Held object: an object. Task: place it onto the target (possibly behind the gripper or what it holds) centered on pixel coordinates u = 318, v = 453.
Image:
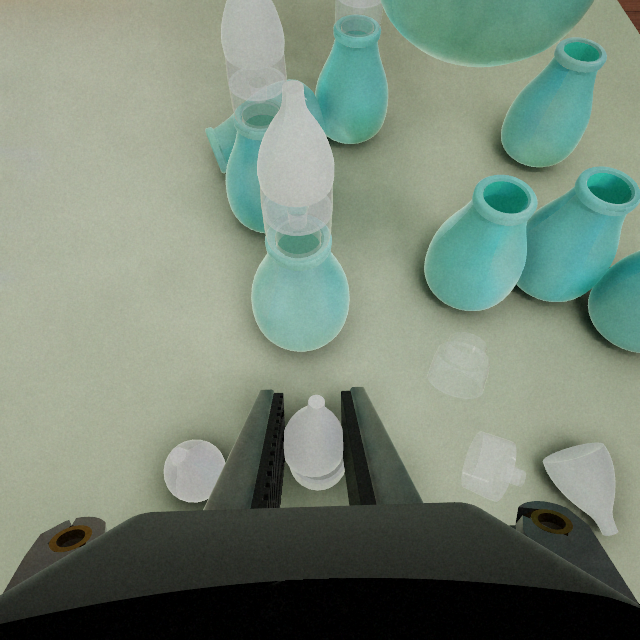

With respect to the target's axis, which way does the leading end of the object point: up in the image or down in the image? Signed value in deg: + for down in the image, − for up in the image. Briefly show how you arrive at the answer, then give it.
Leading end at (313, 448)
20 mm back along its center line: (315, 413)
If it were straight, that would be at (313, 431)
The difference has a component of 18.3 px up in the image
At about 3.47 px/mm, that's 18.3 / 3.47 = 5.3 mm
Its back end leans asin(5.3 / 20) = 15° that way, so its leading end points down in the image
Answer: 15
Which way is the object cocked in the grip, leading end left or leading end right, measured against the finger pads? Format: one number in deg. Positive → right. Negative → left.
-3
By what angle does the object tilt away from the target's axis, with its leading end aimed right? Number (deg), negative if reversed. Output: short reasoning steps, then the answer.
Leading end at (313, 448)
20 mm back along its center line: (315, 413)
If it were straight, that would be at (313, 431)
The difference has a component of 2.4 px right
At about 3.53 px/mm, that's 2.4 / 3.53 = 0.7 mm
Its back end leans asin(0.7 / 20) = 2° that way, so its leading end points left
Answer: -2
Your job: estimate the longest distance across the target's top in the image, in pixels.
60 px
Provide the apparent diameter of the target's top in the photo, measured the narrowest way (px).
58 px
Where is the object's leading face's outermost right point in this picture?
(344, 448)
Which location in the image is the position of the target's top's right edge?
(347, 453)
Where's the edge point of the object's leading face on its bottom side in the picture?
(313, 477)
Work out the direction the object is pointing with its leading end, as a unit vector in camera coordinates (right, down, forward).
[-0.05, 0.70, 0.71]
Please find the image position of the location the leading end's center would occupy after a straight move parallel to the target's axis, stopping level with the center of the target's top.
(313, 451)
